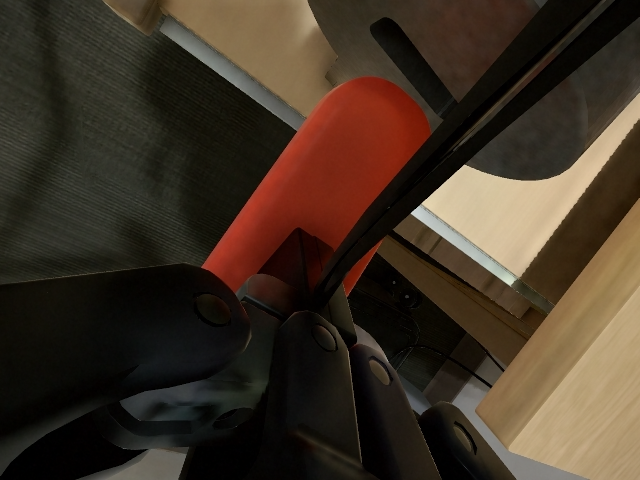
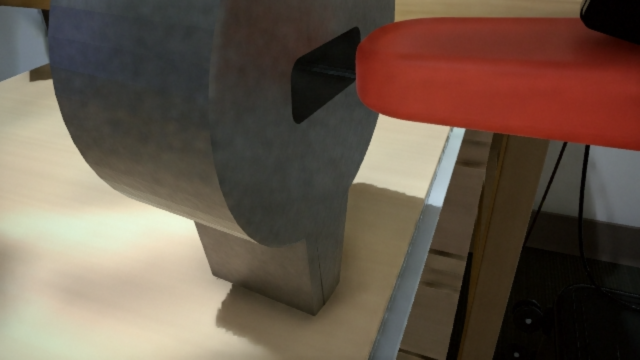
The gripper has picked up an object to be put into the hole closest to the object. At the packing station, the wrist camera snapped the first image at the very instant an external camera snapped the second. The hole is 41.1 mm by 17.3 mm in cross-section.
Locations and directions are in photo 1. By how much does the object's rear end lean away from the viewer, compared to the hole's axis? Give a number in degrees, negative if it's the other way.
-1
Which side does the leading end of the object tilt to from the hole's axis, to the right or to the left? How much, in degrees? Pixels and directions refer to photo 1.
left, 7 degrees
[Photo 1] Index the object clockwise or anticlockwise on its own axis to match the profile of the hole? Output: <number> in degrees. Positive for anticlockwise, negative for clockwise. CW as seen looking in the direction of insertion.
-2
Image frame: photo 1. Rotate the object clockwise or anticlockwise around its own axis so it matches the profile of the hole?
clockwise
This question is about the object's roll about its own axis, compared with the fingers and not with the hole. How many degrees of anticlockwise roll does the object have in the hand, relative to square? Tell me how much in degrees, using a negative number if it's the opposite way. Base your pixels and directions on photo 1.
1
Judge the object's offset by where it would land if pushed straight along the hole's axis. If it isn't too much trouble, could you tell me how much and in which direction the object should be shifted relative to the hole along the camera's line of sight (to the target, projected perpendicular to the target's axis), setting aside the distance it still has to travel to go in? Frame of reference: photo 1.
5.4 mm away from the camera
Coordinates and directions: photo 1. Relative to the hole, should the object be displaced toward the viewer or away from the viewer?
Away from the viewer
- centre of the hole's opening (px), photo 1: (419,75)
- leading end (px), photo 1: (400,96)
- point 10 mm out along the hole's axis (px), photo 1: (398,100)
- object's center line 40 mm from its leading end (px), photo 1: (325,208)
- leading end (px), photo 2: (362,61)
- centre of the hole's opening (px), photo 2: (329,71)
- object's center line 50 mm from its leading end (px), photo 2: (577,74)
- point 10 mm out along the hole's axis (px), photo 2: (363,77)
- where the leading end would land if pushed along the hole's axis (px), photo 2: (326,56)
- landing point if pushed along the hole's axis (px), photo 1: (423,68)
